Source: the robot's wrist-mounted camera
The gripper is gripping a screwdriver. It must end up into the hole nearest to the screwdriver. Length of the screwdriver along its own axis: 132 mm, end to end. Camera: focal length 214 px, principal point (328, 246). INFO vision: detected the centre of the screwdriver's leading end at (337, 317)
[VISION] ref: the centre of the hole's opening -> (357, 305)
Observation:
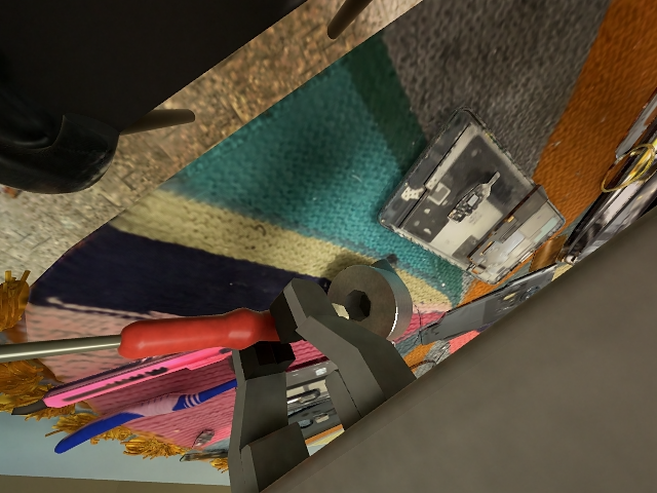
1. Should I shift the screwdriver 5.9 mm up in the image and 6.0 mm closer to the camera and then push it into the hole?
No. Tilt the screwdriver's rear end 3 degrees farther from the camera, pivoting on its leading end. Then make that move, and guide it straight in.

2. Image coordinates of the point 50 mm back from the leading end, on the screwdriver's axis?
(265, 325)

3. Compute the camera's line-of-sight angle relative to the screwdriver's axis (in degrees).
34 degrees

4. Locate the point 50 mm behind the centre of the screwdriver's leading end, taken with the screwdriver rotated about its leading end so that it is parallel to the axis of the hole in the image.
(261, 327)

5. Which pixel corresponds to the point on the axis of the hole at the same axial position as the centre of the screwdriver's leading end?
(344, 306)

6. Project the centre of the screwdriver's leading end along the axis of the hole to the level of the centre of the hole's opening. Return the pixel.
(350, 316)

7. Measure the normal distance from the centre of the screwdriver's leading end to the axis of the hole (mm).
8.4 mm
